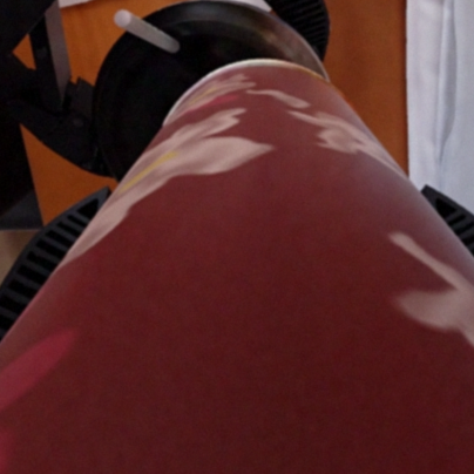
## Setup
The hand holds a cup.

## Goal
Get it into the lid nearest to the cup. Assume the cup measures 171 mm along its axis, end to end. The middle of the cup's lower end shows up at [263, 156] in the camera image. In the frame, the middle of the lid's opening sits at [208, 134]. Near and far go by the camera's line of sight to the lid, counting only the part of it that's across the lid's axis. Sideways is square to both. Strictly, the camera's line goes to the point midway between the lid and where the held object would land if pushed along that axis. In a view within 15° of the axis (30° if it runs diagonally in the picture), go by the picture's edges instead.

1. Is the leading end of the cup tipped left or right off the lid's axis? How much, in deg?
7° left
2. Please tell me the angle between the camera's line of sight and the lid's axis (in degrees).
23
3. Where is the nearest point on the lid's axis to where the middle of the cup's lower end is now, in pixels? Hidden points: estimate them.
[197, 151]
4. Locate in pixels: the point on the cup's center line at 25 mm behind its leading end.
[264, 189]
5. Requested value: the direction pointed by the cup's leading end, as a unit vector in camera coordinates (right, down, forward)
[-0.02, -0.33, 0.94]
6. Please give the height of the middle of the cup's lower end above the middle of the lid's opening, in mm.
17.6
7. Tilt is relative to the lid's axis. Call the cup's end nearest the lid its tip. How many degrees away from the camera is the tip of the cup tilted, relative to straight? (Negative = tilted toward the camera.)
3°
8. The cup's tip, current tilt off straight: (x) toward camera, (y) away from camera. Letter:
y
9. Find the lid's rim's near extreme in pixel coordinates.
[249, 45]
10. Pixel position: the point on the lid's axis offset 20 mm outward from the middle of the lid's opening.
[195, 154]
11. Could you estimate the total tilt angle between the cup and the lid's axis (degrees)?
7
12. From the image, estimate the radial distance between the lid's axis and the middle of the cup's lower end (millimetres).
21.8
